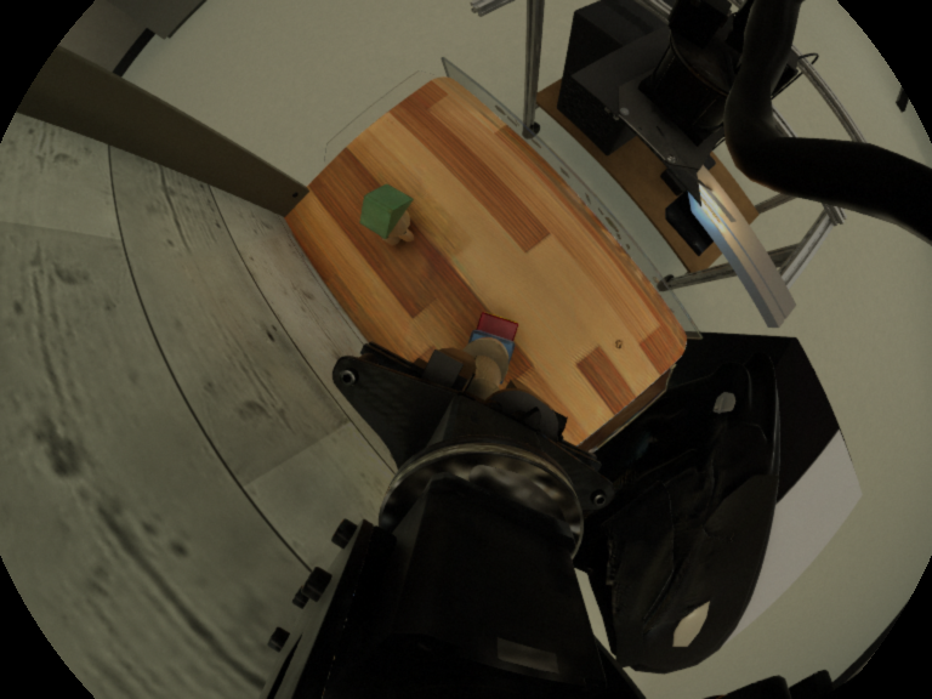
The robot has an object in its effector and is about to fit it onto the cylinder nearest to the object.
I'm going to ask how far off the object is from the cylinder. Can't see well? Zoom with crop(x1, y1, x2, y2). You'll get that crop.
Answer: crop(380, 310, 520, 450)
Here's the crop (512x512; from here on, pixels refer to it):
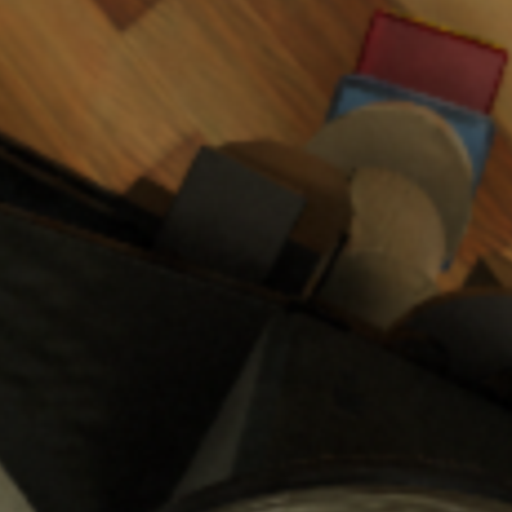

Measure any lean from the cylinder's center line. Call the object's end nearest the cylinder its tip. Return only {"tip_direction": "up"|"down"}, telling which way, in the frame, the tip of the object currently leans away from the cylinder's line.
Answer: {"tip_direction": "up"}

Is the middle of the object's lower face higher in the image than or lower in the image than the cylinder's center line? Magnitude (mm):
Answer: 6.8 mm lower

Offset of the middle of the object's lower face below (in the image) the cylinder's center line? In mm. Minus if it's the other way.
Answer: +6.8

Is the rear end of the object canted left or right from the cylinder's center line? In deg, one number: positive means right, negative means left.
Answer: +4.7

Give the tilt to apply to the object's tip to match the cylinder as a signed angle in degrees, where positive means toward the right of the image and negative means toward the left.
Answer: +4.7°
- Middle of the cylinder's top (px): (380, 197)
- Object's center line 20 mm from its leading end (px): (366, 273)
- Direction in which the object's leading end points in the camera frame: [0.04, -0.14, 0.99]
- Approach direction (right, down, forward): [0.12, -0.07, 0.99]

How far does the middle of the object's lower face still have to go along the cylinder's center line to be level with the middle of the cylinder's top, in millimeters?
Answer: Can't tell exactly when looking along the axis: roughly 0 to 22 mm. A side view would help.
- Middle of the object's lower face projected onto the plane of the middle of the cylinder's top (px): (368, 239)
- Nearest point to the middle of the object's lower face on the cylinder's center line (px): (378, 200)
